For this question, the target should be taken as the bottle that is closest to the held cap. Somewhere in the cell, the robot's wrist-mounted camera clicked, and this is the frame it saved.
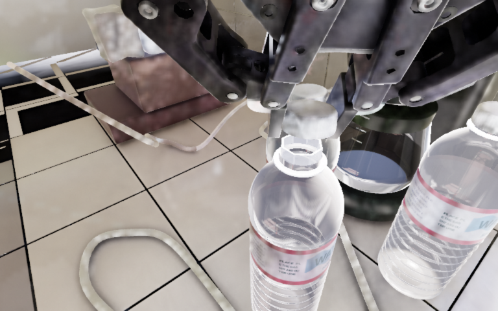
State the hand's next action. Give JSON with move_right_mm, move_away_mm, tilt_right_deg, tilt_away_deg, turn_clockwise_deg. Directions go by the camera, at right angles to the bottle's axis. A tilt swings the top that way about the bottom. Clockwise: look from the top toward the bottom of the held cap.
{"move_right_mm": -2.1, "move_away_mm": -0.1, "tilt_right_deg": -1, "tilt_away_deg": -6, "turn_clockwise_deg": 0}
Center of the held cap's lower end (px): (307, 127)
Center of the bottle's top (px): (301, 143)
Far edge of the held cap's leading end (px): (308, 117)
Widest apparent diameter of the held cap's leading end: 56 px
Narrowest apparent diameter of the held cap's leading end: 23 px
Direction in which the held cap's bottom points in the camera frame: [-0.02, 0.86, 0.51]
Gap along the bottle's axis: 10.8 mm
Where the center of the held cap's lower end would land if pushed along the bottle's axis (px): (305, 143)
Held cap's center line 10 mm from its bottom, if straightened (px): (309, 111)
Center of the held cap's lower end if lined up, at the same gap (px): (303, 127)
